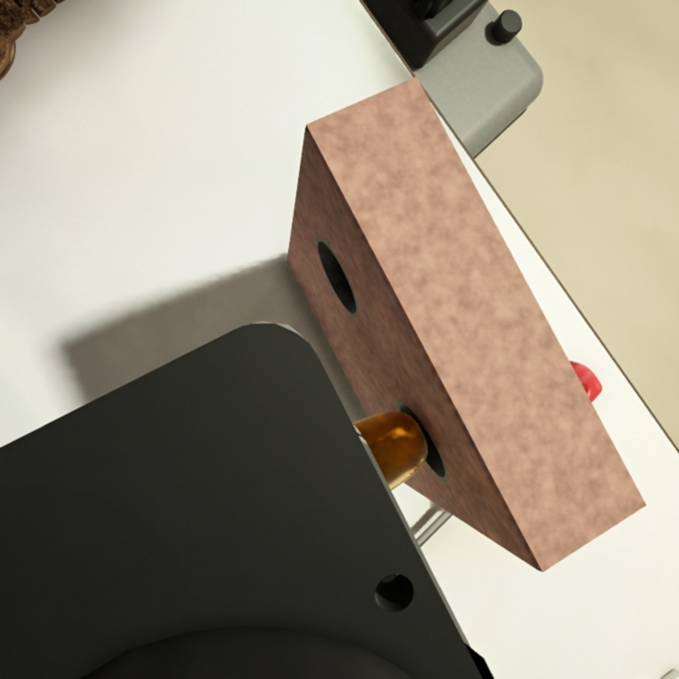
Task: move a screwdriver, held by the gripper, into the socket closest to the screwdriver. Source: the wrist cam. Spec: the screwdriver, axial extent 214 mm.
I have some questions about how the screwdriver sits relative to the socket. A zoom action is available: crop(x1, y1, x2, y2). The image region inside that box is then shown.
crop(310, 310, 510, 510)
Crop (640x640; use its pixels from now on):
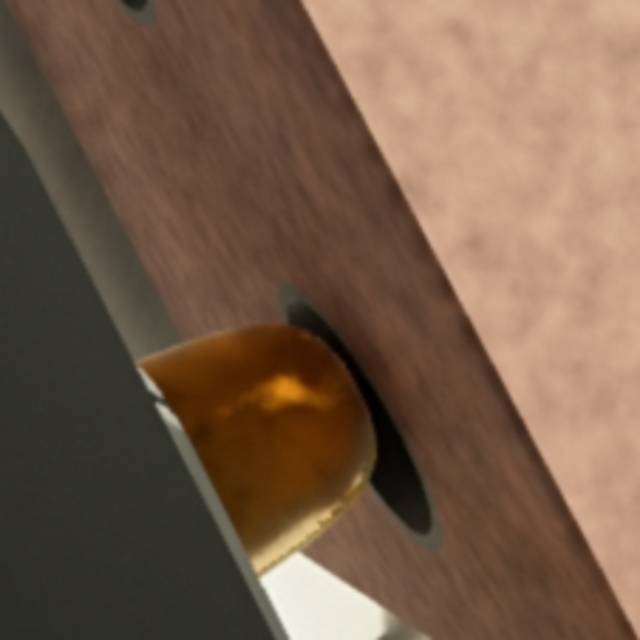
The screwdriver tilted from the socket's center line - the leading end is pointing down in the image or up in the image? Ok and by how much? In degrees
down, 1°
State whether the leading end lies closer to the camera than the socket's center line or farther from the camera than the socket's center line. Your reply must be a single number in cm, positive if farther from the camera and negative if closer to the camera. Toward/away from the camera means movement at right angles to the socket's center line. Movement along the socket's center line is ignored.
-0.77
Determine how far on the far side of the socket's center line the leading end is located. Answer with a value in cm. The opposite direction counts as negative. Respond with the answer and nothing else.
-0.77
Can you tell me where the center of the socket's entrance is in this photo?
(356, 415)
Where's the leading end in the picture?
(350, 386)
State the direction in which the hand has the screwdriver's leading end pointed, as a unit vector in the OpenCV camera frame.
[0.88, -0.44, 0.14]
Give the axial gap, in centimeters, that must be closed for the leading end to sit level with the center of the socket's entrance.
0.08 cm
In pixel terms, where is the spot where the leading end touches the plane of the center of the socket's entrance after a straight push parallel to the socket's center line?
(357, 383)
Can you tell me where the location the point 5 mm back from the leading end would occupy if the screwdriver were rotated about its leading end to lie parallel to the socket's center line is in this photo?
(304, 412)
